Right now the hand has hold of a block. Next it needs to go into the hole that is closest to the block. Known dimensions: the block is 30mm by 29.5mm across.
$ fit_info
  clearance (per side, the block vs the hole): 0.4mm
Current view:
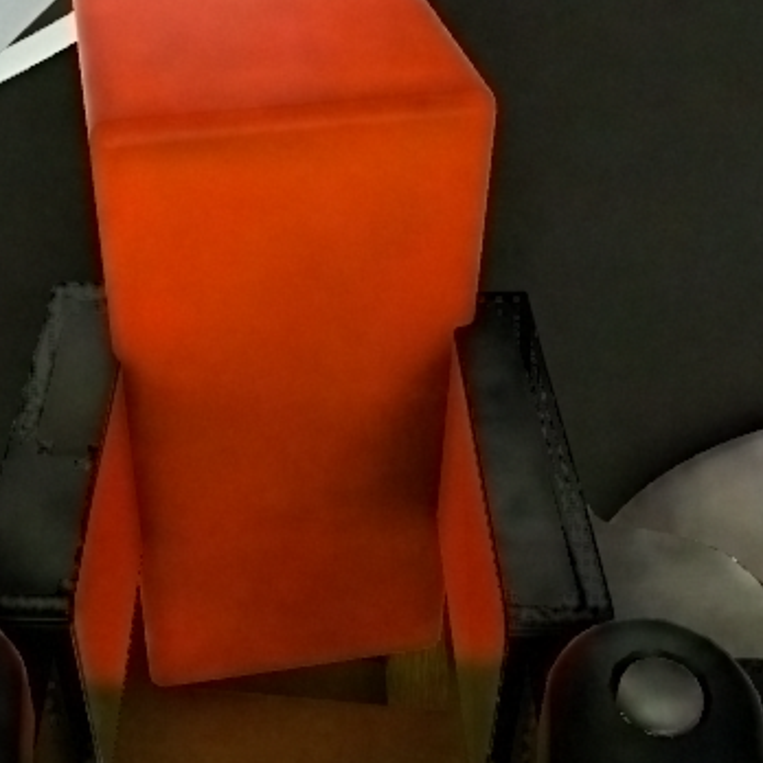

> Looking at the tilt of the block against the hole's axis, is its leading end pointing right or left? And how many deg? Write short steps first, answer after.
Leading end at (274, 564)
50 mm back along its center line: (267, 154)
If it were straight, that would be at (344, 162)
The difference has a component of 77.2 px left
At about 11.82 px/mm, that's 77.2 / 11.82 = 6.5 mm
Its back end leans asin(6.5 / 50) = 7° that way, so its leading end points right
=> Right, 7 degrees
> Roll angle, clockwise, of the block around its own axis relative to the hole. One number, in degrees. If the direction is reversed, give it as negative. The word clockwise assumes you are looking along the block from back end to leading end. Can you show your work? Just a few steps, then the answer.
Across its leading end, its midline runs from (139, 583) to (405, 547)
Matched to the hole, that would run from (139, 563) to (409, 566)
So it's rolled about 11° counterclockwise
=> -11
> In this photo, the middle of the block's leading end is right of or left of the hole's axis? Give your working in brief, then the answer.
Leading end at (274, 564), hole at (305, 582)
Gap along the axis ≈ 2.5 mm
Pushed straight in, it lands at (271, 580)
Its miss has a component of 33.4 px left
Scale that way ≈ 9.04 px/mm
Offset = 33.4 / 9.04 = 3.7 mm
=> Left
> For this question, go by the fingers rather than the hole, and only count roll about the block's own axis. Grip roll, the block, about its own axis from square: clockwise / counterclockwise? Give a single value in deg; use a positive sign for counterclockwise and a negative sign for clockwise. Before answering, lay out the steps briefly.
Across its leading end, its midline runs from (139, 583) to (405, 547)
Square in the fingers, that would run from (139, 564) to (409, 565)
So it's rolled about 11° counterclockwise
=> 11
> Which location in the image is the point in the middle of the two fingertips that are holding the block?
(293, 366)
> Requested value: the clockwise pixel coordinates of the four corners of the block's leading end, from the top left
(128, 488), (374, 458), (442, 652), (152, 695)
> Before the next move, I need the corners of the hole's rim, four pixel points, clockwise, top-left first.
(180, 472), (430, 499), (452, 711), (154, 683)
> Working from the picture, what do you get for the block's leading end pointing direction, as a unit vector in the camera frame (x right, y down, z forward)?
[0.01, 0.79, 0.61]
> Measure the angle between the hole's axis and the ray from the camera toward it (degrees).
42 degrees
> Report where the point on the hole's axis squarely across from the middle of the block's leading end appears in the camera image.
(308, 567)
